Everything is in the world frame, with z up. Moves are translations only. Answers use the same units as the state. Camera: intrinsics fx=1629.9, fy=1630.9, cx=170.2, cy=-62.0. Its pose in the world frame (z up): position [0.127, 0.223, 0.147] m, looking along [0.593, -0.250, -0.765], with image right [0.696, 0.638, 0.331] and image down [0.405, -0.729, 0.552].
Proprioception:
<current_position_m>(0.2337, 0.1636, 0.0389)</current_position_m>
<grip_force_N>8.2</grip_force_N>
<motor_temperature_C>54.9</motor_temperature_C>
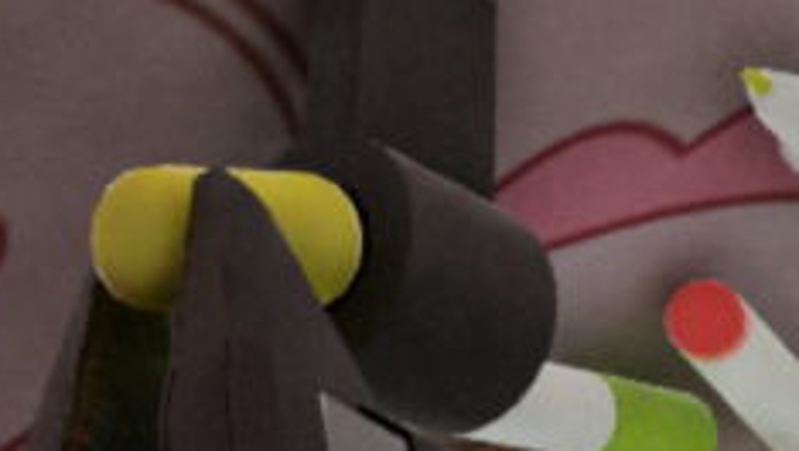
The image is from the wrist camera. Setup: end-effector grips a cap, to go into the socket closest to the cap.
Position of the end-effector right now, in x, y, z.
(0.2337, 0.1636, 0.0389)
